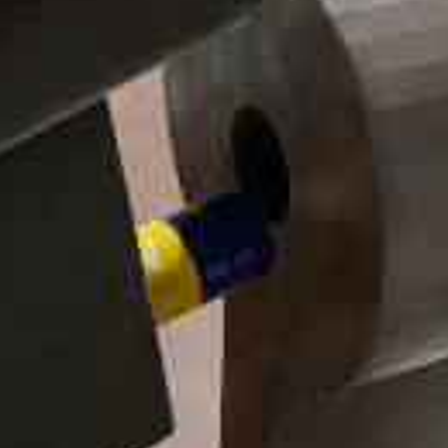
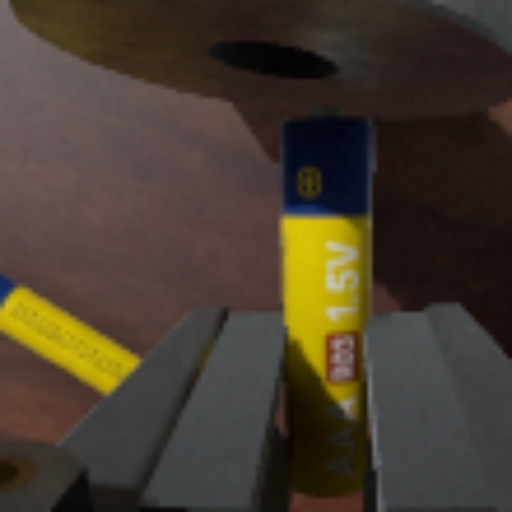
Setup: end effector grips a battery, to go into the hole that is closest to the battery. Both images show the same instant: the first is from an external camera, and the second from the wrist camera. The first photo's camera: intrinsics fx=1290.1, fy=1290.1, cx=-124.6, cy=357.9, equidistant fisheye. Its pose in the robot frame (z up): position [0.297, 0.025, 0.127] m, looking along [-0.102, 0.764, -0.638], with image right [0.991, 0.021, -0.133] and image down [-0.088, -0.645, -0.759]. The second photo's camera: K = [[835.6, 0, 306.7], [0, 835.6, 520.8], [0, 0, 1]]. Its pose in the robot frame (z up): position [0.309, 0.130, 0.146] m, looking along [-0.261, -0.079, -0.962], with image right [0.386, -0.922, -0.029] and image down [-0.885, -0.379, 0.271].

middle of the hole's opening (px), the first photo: [259, 164]
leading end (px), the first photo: [260, 224]
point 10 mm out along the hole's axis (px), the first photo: [179, 184]
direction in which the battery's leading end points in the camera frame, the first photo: [0.90, -0.42, 0.13]
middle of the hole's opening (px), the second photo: [273, 61]
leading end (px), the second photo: [326, 105]
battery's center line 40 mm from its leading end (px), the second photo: [326, 456]
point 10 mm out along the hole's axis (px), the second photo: [263, 164]
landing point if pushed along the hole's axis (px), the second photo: [330, 76]
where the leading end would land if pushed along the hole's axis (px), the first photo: [283, 218]
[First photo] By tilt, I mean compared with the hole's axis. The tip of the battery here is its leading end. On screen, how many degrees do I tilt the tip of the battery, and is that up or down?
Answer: 10°, down
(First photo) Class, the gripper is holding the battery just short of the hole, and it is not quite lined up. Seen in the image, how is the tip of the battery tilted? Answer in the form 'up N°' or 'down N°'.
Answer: up 10°
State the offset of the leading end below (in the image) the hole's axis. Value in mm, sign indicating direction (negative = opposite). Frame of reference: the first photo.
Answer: 6.4
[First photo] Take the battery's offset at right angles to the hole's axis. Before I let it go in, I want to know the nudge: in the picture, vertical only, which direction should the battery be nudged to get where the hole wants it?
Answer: Up
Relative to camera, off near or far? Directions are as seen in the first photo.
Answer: Near
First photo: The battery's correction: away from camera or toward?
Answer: Away from the camera.
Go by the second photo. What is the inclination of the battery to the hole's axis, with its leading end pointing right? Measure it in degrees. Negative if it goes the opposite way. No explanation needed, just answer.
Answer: -8
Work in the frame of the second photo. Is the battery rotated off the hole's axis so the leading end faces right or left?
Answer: left
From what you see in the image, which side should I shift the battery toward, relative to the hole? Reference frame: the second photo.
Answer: The left
